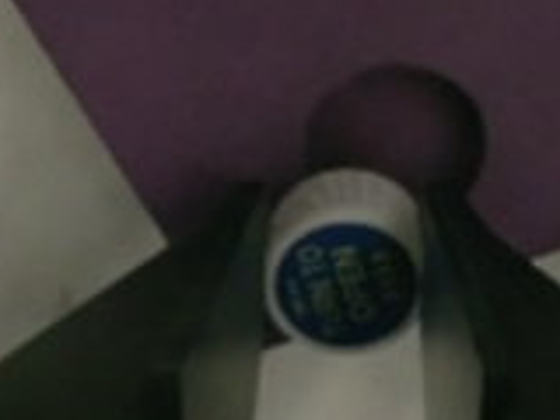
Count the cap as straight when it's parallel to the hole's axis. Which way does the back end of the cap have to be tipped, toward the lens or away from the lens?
Away from the lens
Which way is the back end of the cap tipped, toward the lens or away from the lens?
Toward the lens
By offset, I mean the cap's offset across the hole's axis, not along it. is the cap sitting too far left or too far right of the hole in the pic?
too far left
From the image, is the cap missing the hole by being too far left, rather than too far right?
Yes
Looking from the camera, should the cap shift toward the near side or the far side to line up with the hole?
Near side
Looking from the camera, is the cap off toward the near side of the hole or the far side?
Far side
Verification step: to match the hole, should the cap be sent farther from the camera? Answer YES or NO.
NO
